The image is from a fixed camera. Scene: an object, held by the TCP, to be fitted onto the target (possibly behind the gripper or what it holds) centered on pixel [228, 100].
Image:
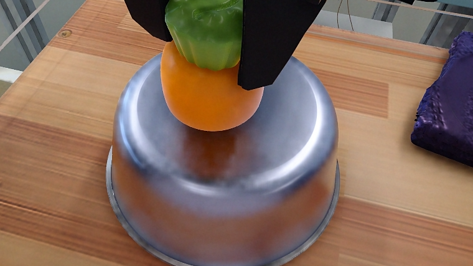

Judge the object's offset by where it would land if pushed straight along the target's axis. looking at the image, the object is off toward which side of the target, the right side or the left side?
the left side

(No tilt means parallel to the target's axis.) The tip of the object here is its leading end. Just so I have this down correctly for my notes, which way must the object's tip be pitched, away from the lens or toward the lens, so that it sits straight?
Toward

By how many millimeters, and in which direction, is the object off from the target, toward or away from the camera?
8.5 mm toward the camera

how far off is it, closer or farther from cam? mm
closer, 8.5 mm
